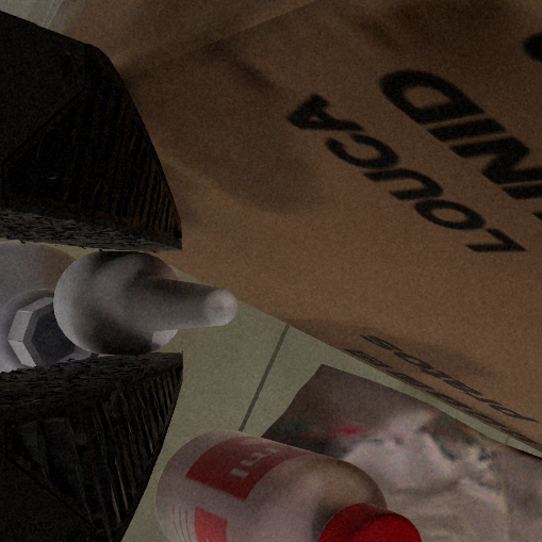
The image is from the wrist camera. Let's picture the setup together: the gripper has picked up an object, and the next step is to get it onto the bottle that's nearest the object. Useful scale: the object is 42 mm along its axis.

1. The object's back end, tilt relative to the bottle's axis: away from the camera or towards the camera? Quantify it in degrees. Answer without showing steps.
away, 7.4 degrees

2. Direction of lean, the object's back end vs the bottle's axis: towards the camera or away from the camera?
away

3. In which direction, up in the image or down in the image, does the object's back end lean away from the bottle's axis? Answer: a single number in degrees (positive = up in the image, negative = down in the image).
1.3

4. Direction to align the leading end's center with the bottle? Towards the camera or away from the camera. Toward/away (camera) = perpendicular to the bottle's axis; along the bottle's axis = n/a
towards

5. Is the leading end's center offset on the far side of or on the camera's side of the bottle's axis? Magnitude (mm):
far side, 4.4 mm

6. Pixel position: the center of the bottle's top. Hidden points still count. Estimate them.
[65, 337]

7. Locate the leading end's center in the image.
[103, 302]

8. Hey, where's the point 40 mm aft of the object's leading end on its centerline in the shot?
[216, 306]

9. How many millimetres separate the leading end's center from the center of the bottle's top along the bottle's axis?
5.7 mm

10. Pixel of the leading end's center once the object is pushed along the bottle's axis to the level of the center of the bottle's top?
[94, 301]

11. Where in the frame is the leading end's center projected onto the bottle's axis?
[74, 338]
